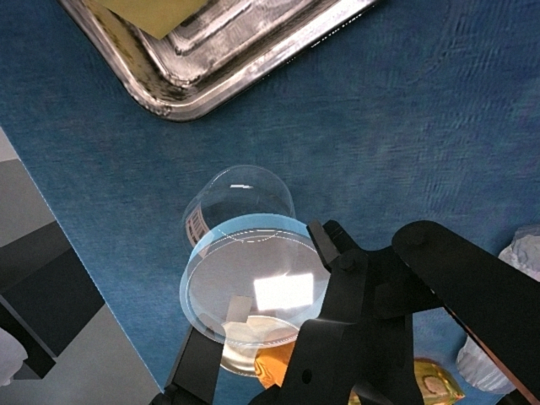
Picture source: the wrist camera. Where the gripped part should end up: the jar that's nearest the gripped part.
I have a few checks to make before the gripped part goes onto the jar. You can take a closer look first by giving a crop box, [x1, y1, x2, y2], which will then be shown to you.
[120, 85, 440, 405]
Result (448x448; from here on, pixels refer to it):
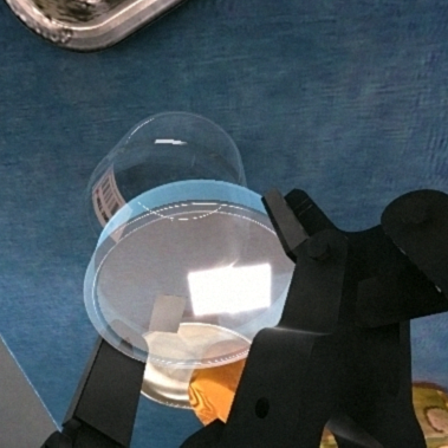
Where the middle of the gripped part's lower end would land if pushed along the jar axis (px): [200, 244]
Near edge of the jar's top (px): [173, 160]
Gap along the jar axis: 14.7 mm
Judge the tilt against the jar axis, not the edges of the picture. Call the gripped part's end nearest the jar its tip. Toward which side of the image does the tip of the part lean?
Left
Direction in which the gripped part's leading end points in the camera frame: [-0.08, -0.39, 0.92]
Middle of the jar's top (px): [163, 234]
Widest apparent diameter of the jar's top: 165 px
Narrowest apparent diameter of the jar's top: 130 px
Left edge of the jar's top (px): [80, 221]
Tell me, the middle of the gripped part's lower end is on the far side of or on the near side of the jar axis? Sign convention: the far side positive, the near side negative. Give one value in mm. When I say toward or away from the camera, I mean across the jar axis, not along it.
2.8
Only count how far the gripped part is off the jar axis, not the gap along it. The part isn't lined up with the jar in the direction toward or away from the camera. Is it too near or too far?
Too far
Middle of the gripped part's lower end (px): [198, 269]
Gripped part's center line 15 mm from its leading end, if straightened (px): [195, 300]
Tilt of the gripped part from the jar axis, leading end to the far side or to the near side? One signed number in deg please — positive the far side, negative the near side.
3
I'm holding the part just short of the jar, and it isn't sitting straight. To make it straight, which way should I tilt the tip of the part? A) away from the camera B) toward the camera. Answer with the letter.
B
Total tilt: 6°
